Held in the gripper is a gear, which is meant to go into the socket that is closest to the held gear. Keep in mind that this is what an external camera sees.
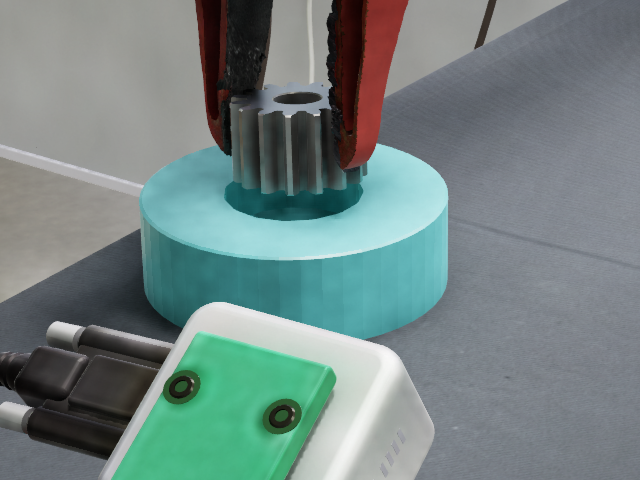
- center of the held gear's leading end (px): [300, 176]
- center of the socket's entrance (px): [293, 192]
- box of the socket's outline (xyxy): [224, 165, 363, 221]
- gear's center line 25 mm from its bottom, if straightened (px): [298, 101]
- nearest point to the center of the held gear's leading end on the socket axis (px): [293, 173]
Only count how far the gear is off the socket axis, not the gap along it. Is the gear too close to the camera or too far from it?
Too close
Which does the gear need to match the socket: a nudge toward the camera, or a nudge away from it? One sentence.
It needs a nudge away from the camera.
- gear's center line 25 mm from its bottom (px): [297, 99]
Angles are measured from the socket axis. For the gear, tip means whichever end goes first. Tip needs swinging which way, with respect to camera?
Away from the camera.
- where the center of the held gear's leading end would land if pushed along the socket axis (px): [300, 194]
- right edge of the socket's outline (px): [363, 190]
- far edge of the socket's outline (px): [292, 164]
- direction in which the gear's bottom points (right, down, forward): [0.03, 0.95, 0.31]
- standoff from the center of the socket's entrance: 6.4 mm
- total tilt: 6.6 deg
